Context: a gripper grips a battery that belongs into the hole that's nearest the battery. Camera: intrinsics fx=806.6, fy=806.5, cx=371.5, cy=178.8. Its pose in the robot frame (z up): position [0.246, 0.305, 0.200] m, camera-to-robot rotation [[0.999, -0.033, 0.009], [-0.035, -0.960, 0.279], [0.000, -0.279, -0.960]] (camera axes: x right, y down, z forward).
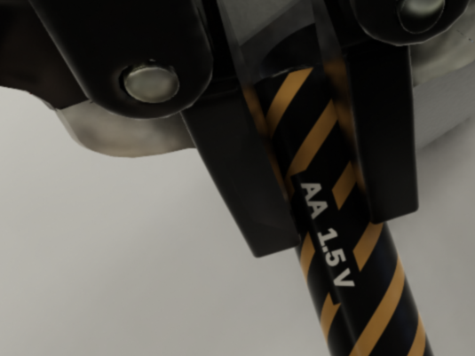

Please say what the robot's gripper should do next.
Swing the battery's back end 10° right and 8° closer to the camera, pivoting on its leading end. Move the battery 4.7 mm right and 0.9 mm farther from the camera. Then slide it straight in.
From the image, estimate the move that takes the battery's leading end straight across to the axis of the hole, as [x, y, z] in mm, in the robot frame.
[4.3, 2.1, -0.4]
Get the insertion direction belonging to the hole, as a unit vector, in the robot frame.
[-0.44, 0.90, 0.00]
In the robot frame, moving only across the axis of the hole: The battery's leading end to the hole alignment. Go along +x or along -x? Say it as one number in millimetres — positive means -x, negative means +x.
-4.3
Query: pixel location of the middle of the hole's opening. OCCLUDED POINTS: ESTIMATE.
(307, 51)
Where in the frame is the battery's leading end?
(288, 80)
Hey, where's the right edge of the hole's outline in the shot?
(353, 26)
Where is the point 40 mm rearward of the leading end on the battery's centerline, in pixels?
(375, 333)
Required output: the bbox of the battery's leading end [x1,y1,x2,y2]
[242, 61, 332, 99]
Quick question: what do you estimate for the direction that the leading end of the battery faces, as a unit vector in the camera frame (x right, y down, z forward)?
[-0.33, -0.94, 0.11]
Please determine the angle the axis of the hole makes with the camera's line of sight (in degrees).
66°
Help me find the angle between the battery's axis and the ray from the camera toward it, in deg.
75°
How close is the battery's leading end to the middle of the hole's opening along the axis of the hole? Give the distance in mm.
3.1 mm
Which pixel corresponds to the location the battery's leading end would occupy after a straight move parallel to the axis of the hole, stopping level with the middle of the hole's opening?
(279, 64)
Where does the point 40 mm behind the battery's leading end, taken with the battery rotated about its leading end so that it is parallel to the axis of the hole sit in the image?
(416, 314)
